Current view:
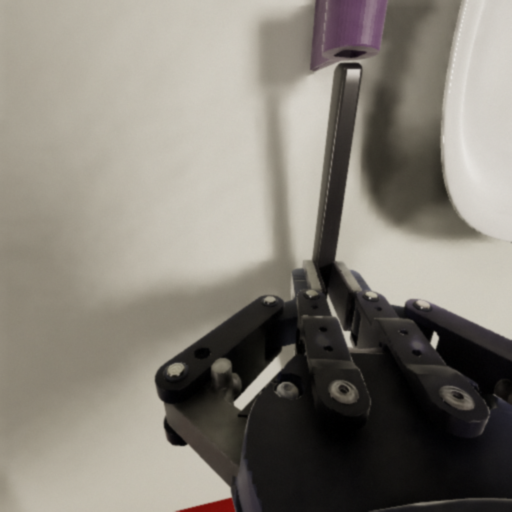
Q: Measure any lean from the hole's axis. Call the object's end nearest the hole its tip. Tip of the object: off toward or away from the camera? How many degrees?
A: Toward, 8°

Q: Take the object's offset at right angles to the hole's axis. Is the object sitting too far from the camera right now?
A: No

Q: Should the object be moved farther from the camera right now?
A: Yes

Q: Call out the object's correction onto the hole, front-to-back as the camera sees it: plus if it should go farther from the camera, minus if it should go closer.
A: +3 mm
